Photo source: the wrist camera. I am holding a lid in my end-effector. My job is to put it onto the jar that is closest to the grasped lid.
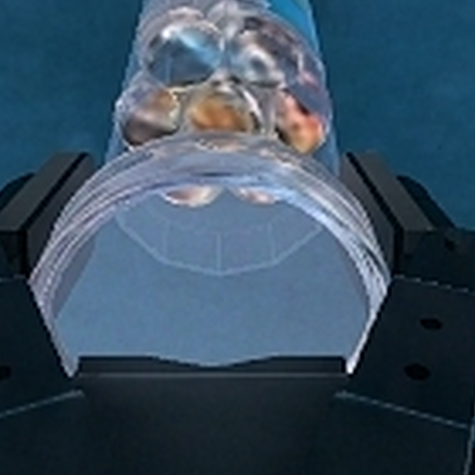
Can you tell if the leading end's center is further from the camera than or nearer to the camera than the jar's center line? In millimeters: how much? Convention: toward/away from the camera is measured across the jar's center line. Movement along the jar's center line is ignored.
1 mm further
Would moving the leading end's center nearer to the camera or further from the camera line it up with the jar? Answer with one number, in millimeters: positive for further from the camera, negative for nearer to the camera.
-1
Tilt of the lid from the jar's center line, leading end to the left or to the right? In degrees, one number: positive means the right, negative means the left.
0
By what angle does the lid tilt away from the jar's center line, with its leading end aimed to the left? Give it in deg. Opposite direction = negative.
0
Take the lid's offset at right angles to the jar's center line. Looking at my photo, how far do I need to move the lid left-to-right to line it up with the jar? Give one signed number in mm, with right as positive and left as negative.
+2 mm
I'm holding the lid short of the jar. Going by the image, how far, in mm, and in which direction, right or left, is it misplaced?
2 mm, left
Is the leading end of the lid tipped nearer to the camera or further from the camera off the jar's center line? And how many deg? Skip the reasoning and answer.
8 degrees further
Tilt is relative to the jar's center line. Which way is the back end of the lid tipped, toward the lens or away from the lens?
Toward the lens
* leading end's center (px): (214, 290)
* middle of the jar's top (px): (223, 177)
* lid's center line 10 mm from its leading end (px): (214, 325)
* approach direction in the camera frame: [-0.04, -0.37, 0.93]
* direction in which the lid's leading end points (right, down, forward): [-0.05, -0.23, 0.97]
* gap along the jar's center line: 34 mm
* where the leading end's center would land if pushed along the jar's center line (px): (213, 180)
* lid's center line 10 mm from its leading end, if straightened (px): (214, 333)
